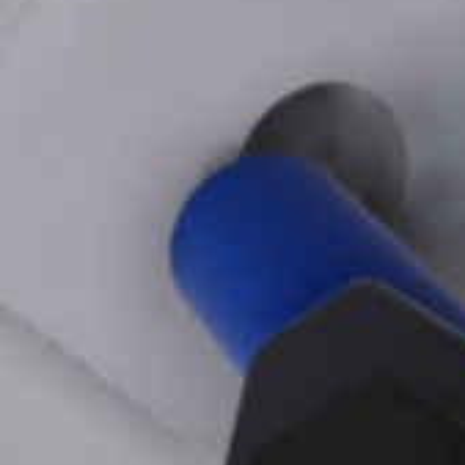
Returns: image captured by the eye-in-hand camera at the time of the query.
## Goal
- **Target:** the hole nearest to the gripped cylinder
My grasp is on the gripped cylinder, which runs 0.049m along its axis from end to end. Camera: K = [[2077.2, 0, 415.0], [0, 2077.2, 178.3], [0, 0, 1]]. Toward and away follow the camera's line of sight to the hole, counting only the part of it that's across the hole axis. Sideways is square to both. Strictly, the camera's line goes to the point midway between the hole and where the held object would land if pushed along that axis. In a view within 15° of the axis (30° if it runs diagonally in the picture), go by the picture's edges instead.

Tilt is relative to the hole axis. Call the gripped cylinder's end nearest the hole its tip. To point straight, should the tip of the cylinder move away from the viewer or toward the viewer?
toward

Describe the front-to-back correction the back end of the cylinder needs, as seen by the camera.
Leaning away from the camera

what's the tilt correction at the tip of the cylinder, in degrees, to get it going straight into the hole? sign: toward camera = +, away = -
+3°

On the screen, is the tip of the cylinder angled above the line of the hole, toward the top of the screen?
Yes

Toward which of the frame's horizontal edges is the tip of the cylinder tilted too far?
Toward the top edge

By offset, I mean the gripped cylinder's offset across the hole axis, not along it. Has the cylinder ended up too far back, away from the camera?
No

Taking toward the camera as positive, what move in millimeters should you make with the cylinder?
-4.7 mm

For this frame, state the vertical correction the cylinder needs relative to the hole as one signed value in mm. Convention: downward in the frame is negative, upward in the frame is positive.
+7.1 mm

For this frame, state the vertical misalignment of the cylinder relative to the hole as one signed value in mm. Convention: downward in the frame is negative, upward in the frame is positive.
-7.1 mm

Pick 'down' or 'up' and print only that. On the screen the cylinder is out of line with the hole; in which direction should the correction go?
up
